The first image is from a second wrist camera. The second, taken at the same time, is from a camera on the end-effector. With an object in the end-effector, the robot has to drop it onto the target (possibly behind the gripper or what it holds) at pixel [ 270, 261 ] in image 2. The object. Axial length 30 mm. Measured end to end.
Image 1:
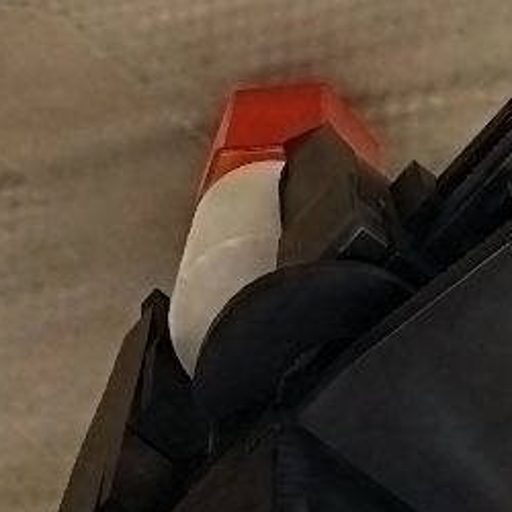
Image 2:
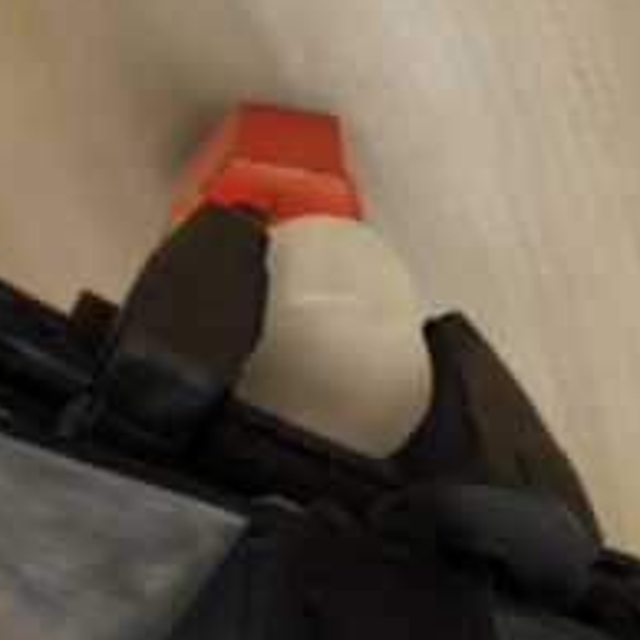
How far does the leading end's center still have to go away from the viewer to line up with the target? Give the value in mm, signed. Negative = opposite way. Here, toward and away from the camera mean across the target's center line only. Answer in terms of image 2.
3.1

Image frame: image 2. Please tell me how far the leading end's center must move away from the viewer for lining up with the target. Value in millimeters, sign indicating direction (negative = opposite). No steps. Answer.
3.1

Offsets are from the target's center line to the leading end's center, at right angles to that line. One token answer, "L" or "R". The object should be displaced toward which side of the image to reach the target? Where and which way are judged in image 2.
L

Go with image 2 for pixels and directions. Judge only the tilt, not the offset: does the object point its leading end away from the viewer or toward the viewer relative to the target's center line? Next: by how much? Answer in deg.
0°
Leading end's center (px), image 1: (275, 239)
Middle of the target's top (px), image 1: (288, 233)
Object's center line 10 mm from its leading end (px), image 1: (273, 265)
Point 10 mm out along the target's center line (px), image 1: (287, 256)
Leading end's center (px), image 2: (319, 296)
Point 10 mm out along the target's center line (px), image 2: (269, 283)
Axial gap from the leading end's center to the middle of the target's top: 21.9 mm
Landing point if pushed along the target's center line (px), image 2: (316, 245)
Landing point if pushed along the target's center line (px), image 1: (280, 190)

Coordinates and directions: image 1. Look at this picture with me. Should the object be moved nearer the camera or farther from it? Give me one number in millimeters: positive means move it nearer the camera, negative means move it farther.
-8.7 mm
